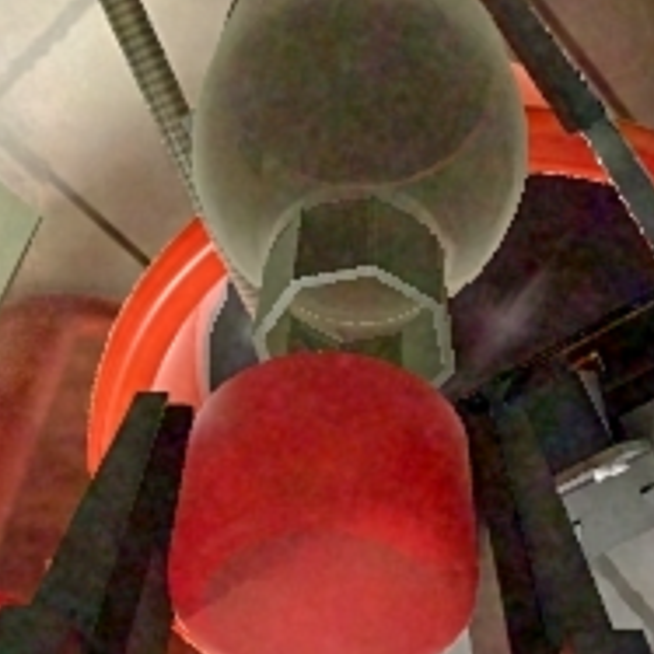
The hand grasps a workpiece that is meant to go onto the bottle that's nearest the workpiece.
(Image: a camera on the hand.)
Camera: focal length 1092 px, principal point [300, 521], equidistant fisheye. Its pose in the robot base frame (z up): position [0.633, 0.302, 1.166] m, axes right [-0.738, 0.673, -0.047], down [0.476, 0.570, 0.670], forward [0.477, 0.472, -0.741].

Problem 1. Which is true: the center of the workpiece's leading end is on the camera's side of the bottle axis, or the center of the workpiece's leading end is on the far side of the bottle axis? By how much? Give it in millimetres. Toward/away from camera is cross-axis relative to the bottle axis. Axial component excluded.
Far side, 0.3 mm
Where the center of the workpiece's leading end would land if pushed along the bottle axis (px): [332, 355]
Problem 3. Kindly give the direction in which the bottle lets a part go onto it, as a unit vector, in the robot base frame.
[0.00, 0.00, -1.00]
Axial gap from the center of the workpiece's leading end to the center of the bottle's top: 19.5 mm
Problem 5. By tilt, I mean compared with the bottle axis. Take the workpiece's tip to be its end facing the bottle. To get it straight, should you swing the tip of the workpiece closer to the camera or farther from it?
farther
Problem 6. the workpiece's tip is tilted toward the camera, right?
yes
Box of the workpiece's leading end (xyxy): [194, 343, 463, 540]
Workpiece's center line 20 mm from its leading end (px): [322, 588]
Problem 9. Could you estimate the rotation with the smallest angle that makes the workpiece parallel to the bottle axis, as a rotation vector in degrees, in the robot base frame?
[4, -3, 0]
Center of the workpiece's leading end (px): [328, 450]
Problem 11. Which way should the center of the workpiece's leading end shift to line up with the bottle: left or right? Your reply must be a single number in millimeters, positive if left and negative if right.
-2.7
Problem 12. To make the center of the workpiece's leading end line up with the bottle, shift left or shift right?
Right
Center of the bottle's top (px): [354, 353]
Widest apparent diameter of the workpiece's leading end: 270 px
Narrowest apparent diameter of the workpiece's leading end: 196 px
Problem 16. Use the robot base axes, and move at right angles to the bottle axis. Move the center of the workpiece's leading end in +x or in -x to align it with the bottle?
-x
